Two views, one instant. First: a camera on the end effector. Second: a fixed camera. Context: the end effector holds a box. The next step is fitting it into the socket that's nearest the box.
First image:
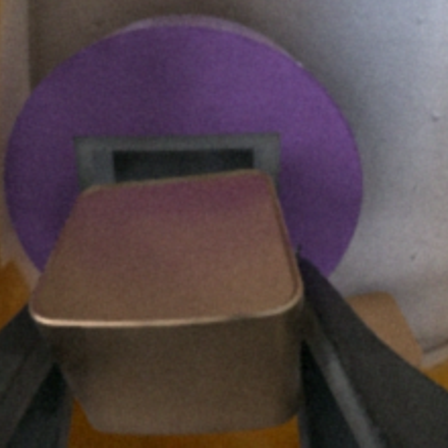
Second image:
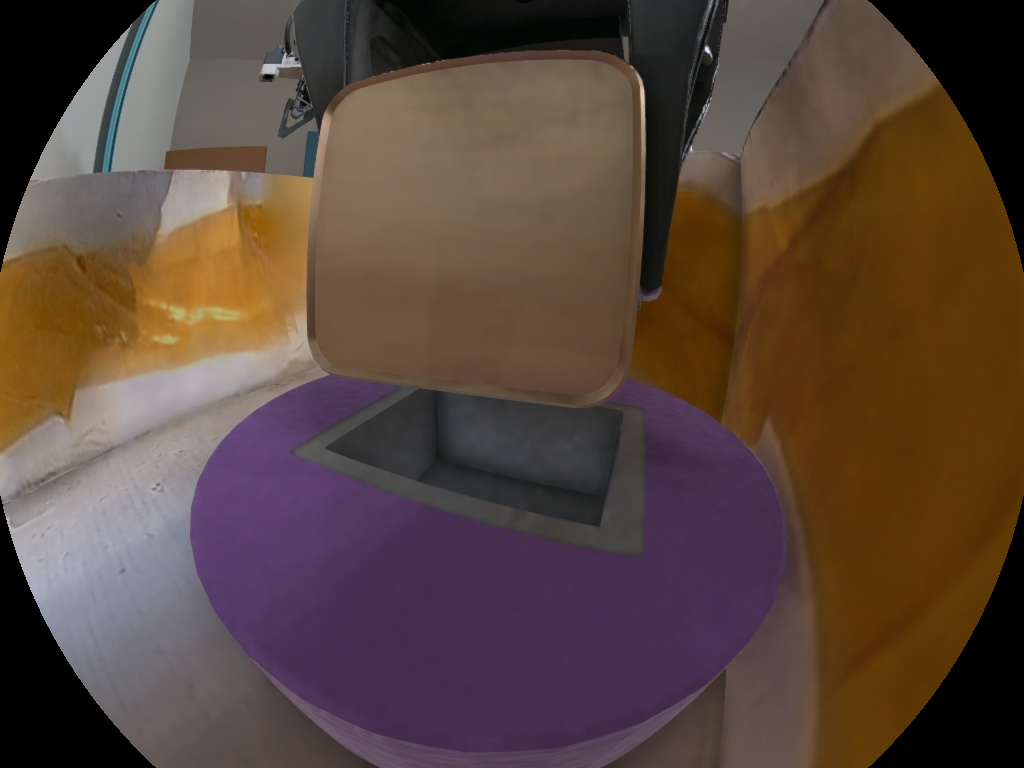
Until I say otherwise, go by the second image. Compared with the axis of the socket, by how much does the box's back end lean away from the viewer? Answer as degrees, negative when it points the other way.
4

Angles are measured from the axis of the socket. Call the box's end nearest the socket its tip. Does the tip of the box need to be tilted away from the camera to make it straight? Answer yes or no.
yes

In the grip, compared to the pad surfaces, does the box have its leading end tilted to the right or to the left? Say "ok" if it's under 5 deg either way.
ok

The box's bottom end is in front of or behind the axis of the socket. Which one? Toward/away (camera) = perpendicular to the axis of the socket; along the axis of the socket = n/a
Behind

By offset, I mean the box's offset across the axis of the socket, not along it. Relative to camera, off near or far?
Far

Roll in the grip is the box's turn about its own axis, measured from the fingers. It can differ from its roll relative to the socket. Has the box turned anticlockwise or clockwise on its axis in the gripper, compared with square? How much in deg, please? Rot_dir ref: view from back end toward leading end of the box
8 deg anticlockwise

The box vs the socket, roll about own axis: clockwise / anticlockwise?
Anticlockwise

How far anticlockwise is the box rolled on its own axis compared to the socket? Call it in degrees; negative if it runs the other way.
6

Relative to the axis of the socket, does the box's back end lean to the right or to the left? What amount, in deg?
0 deg

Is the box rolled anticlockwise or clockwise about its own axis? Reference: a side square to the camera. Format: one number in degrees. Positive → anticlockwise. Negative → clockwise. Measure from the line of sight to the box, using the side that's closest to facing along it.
-16
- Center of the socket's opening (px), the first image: (178, 215)
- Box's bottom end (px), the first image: (184, 240)
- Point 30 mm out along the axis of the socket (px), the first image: (170, 281)
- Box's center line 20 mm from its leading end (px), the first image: (181, 293)
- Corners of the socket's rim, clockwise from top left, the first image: (89, 150), (263, 147), (259, 268), (106, 268)
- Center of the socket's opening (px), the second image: (492, 429)
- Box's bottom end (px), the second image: (484, 364)
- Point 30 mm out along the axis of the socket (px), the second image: (500, 263)
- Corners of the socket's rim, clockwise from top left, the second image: (321, 447), (436, 378), (623, 410), (610, 528)
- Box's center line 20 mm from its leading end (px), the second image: (490, 251)
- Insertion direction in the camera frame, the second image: [-0.06, 0.94, 0.33]
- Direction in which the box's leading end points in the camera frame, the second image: [-0.06, 0.96, 0.26]
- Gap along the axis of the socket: 12 mm
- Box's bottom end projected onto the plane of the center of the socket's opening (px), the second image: (482, 425)
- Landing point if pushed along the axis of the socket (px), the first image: (186, 216)

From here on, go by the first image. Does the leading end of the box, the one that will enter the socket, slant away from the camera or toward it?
toward
